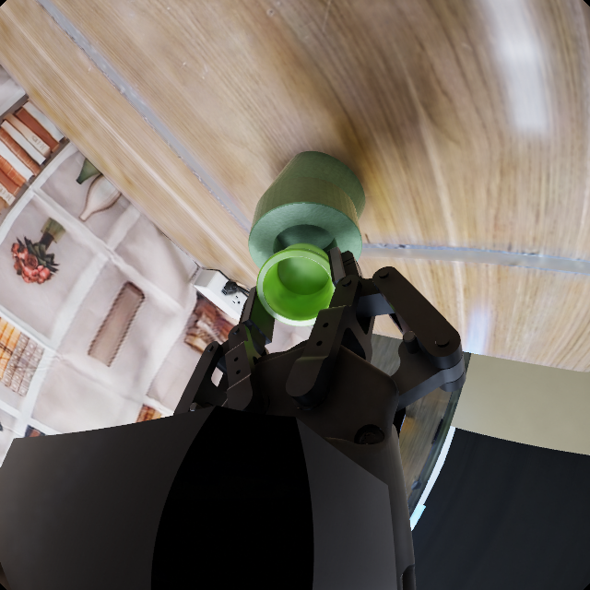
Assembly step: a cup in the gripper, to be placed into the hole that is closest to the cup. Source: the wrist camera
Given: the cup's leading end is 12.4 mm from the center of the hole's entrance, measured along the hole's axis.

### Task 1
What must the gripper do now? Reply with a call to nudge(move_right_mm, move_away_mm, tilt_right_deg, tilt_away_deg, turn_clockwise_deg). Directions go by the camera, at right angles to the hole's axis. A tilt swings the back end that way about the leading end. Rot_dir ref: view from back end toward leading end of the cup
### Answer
nudge(0.8, -7.6, 6, 26, 0)
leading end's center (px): x=303, y=269
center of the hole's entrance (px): x=305, y=249
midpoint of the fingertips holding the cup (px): x=300, y=281
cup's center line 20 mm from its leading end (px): x=300, y=280
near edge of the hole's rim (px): x=305, y=224
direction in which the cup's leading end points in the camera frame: [0.13, -0.44, 0.89]
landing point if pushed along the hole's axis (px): x=304, y=257
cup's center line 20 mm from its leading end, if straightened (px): x=303, y=291
